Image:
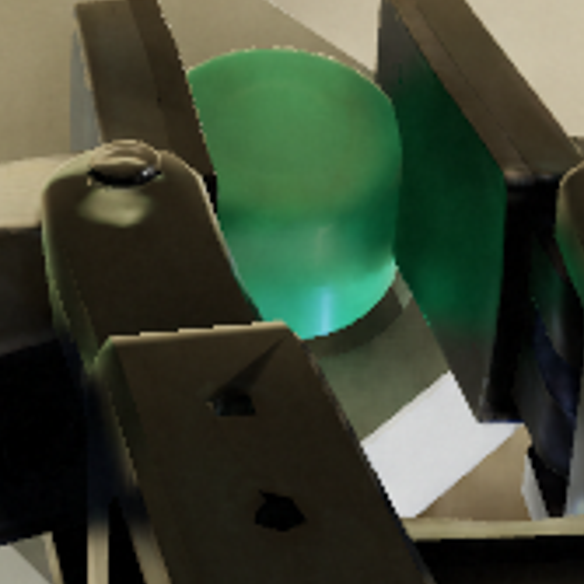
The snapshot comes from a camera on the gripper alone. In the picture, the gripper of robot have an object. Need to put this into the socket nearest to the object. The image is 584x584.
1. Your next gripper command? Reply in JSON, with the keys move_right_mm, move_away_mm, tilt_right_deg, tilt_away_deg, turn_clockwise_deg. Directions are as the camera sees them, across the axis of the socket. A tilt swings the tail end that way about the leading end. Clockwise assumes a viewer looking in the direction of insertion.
{"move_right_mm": 1.9, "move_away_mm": 4.3, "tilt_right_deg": 0, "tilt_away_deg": -1, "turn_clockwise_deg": 0}

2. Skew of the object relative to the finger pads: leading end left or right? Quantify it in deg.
3° right
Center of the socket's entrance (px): (286, 259)
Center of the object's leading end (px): (267, 244)
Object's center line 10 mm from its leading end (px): (272, 168)
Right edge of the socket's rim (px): (416, 271)
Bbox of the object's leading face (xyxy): [139, 155, 398, 342]
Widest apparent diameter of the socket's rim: 255 px
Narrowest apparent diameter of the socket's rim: 190 px
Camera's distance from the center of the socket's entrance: 18.5 cm
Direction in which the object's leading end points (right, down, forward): [0.07, 0.73, 0.68]
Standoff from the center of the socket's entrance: 6.9 mm
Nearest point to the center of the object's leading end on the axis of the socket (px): (290, 211)
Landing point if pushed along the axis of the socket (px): (264, 292)
